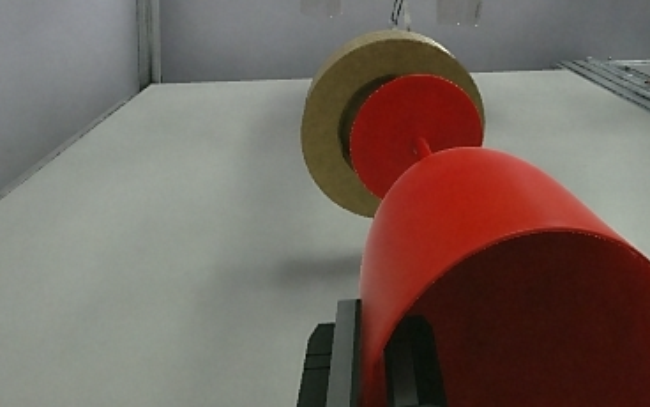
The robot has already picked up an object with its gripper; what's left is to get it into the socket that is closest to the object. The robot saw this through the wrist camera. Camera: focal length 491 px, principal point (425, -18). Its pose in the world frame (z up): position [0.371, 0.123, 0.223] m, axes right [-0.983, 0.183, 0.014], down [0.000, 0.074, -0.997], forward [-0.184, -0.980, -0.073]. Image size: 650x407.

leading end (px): (417, 140)
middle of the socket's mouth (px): (396, 130)
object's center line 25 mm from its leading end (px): (425, 158)
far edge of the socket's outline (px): (415, 181)
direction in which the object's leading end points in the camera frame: [-0.19, -0.05, 0.98]
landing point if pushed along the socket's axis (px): (404, 110)
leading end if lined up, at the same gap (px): (407, 163)
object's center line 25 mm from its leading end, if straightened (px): (425, 159)
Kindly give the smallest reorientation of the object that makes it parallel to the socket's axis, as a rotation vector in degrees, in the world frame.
[-1, 0, 0]
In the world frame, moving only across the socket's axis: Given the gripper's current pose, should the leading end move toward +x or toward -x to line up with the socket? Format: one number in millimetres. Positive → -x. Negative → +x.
-5.7
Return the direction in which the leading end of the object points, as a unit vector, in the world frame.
[0.00, -1.00, -0.02]
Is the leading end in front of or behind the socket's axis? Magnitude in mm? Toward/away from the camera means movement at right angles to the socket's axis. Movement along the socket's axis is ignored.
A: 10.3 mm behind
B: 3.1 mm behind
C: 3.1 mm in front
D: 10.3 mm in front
D
